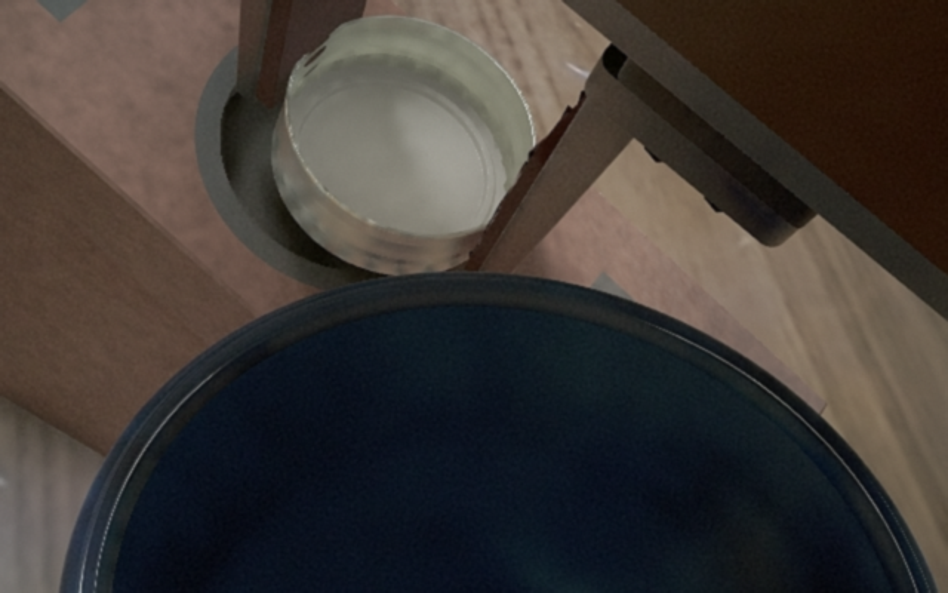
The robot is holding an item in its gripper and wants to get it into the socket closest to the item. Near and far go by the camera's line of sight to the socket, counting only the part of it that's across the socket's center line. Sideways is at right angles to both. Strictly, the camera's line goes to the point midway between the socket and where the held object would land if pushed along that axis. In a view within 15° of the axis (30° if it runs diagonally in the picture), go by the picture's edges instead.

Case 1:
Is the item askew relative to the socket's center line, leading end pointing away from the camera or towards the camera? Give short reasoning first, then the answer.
Leading end at (390, 169)
10 mm back along its center line: (407, 135)
If it were straight, that would be at (412, 141)
The difference has a component of 2.1 px away from the camera
At about 5.55 px/mm, that's 2.1 / 5.55 = 0.4 mm
Its back end leans asin(0.4 / 10) = 2° that way, so its leading end points towards the camera
Final answer: towards
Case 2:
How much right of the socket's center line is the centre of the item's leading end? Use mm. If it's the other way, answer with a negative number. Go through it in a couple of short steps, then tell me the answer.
Leading end at (390, 169), socket at (345, 152)
Gap along the axis ≈ 3.6 mm
Pushed straight in, it lands at (383, 178)
Its miss has a component of 46.0 px right
Scale that way ≈ 6.38 px/mm
Offset = 46.0 / 6.38 = 7.2 mm
Final answer: 7.2
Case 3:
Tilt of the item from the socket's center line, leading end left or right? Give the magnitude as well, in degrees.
6° right
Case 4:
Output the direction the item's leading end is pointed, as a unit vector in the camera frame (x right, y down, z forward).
[-0.31, 0.44, 0.84]
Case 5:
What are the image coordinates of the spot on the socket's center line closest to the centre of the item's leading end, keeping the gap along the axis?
(352, 142)
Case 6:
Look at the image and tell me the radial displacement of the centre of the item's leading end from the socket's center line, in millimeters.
7.2
